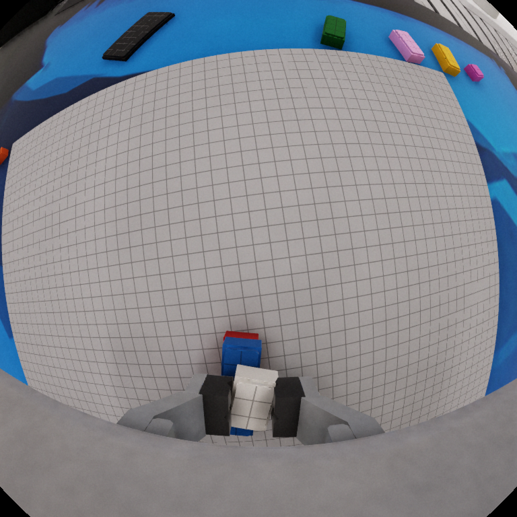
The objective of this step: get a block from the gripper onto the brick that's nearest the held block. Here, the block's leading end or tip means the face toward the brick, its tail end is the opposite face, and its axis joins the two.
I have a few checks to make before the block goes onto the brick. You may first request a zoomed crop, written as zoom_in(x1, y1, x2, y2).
zoom_in(140, 300, 340, 500)
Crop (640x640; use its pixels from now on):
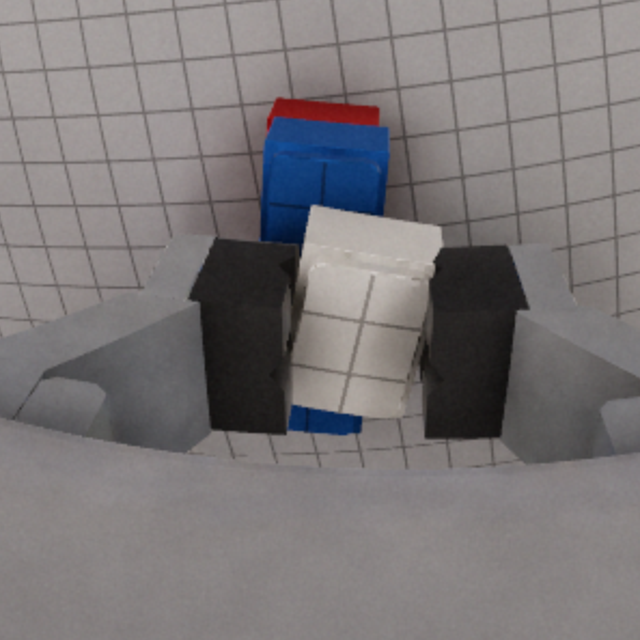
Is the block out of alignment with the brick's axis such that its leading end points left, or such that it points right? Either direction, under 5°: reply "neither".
neither
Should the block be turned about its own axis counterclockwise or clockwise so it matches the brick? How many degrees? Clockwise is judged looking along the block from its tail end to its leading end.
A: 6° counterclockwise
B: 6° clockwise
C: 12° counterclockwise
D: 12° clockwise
A
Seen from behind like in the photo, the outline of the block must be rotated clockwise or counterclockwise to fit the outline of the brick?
counterclockwise
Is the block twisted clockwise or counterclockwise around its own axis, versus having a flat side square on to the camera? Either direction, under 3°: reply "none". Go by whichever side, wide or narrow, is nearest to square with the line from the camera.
clockwise
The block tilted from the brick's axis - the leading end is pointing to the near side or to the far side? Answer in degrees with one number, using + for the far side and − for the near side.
-1
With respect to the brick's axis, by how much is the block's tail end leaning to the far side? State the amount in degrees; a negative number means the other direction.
1
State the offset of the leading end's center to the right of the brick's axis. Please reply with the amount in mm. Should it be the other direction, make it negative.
5.4
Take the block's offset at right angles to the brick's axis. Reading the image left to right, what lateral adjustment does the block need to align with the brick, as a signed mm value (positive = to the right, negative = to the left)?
-5.4 mm
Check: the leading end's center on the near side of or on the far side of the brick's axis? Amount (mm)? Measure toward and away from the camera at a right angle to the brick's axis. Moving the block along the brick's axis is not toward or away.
5.8 mm to the near side
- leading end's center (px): (358, 295)
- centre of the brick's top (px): (314, 313)
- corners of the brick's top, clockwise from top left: (268, 153), (381, 164), (354, 438), (258, 428)
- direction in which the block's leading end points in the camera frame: [0.00, -0.02, 1.00]
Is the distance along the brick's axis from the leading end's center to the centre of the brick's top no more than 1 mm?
no
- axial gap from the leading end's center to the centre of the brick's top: 3.2 mm
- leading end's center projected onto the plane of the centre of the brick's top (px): (359, 282)
